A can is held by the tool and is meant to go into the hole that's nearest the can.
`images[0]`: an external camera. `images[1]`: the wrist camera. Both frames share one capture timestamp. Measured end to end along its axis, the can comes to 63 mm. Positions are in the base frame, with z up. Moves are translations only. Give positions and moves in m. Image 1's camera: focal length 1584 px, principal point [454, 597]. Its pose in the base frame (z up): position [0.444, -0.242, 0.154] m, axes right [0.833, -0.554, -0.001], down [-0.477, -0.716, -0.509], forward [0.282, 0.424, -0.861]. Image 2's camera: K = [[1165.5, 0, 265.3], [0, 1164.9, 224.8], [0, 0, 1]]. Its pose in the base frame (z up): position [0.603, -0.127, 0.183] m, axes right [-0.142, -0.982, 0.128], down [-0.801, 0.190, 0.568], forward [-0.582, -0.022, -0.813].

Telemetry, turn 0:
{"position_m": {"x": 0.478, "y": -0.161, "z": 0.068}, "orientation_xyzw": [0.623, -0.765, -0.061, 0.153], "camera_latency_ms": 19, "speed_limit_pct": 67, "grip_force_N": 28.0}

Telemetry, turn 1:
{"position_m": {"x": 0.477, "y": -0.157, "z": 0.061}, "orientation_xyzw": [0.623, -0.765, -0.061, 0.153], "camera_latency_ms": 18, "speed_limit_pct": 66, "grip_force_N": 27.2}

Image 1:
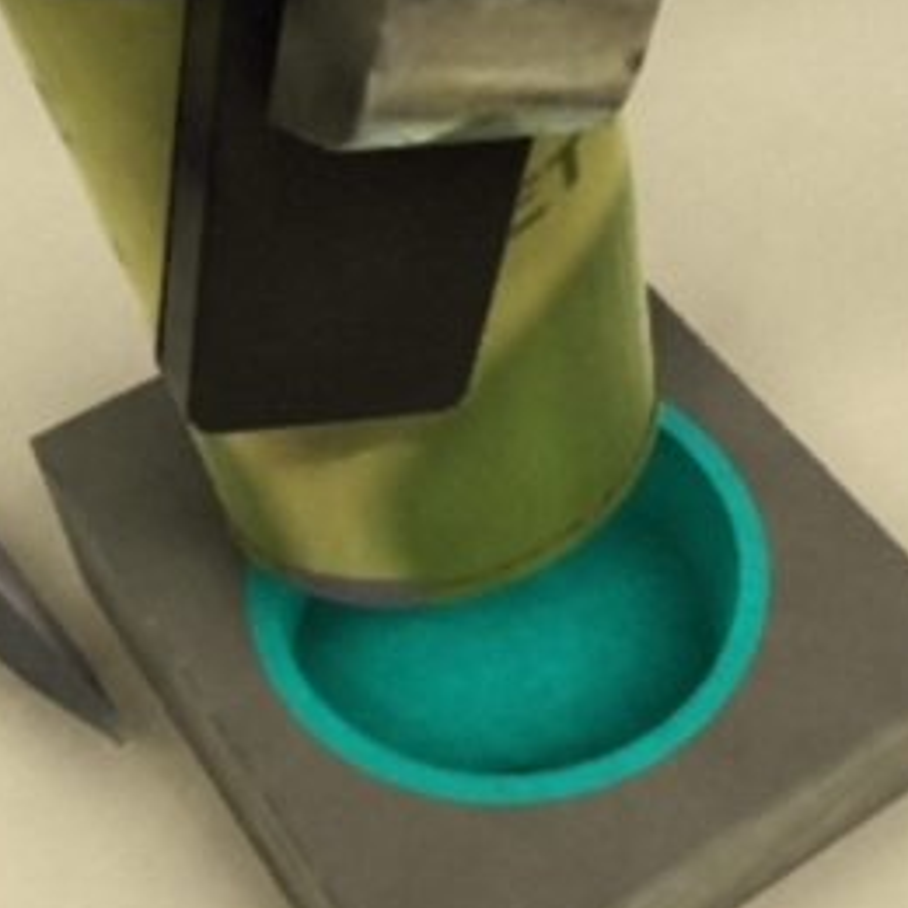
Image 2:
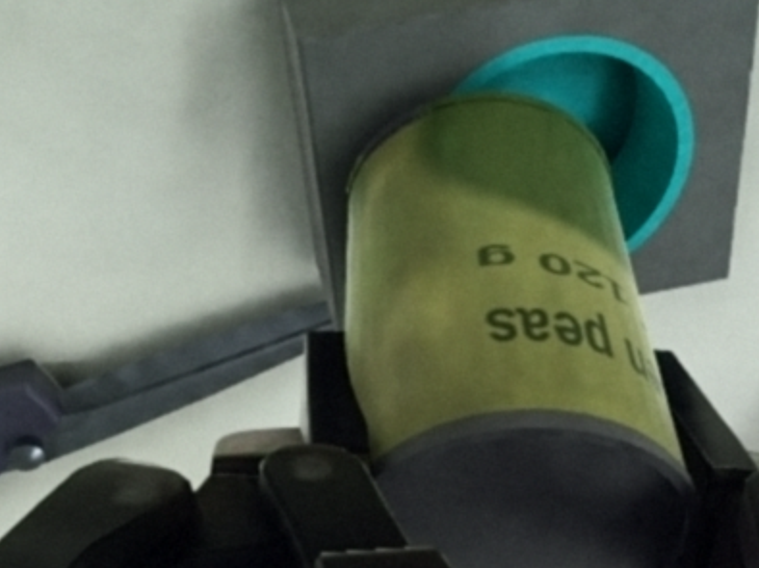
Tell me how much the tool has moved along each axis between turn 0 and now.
{"x": -0.001, "y": 0.004, "z": -0.007}
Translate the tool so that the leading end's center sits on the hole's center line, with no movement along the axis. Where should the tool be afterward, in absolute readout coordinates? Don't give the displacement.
{"x": 0.476, "y": -0.171, "z": 0.061}
